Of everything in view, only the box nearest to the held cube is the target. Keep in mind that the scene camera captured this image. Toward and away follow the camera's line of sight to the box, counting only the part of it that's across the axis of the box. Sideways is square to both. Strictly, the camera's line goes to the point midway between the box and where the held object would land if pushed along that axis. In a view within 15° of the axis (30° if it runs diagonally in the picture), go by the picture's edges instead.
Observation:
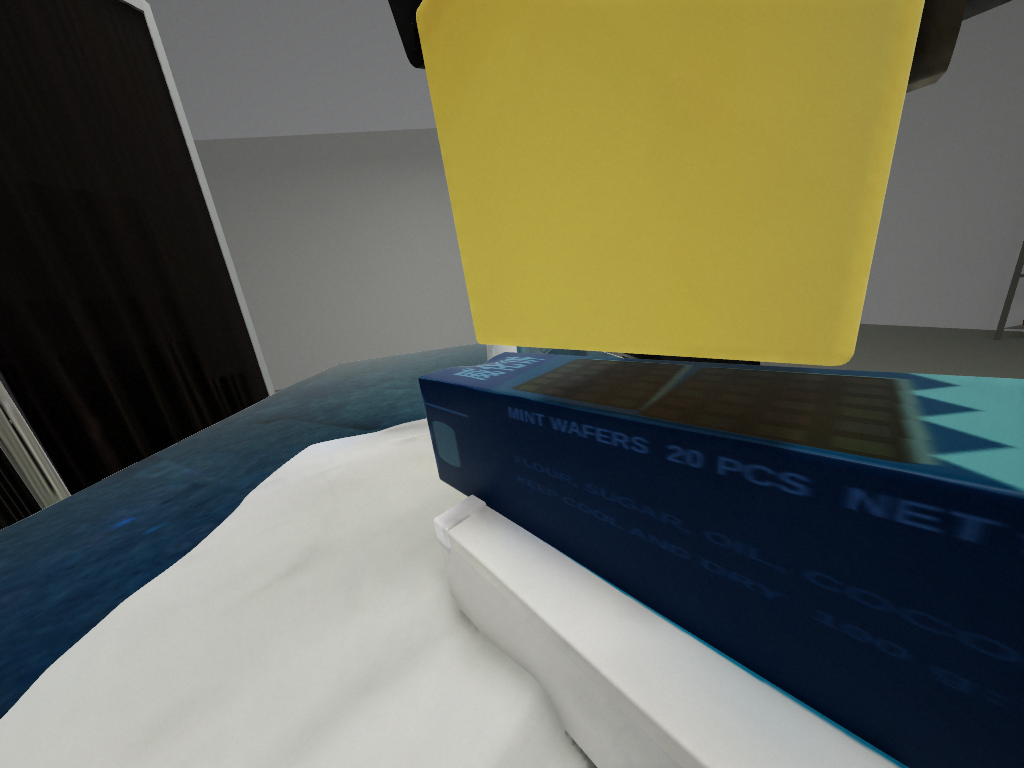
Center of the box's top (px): (668, 382)
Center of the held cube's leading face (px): (659, 317)
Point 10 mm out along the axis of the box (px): (668, 346)
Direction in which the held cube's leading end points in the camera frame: [0.16, 0.93, 0.32]
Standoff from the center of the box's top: 17.9 mm
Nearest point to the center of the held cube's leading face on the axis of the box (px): (669, 316)
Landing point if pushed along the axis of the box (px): (659, 382)
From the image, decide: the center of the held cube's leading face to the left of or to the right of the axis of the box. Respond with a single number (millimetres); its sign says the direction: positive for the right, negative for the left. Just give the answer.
-2.2
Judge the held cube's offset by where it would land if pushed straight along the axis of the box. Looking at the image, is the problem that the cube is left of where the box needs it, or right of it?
It's left of it.
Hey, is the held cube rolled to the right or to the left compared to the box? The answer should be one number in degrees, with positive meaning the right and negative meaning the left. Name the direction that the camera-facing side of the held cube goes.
-1.4
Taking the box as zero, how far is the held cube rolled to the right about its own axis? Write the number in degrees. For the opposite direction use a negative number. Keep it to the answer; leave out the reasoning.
-1.4
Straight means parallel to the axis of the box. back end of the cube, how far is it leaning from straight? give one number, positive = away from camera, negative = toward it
-3.8°
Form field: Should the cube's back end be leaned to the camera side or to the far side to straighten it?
The back end should be leaned 3.8° to the far side.
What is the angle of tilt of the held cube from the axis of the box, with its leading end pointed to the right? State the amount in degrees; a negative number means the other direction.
0.7
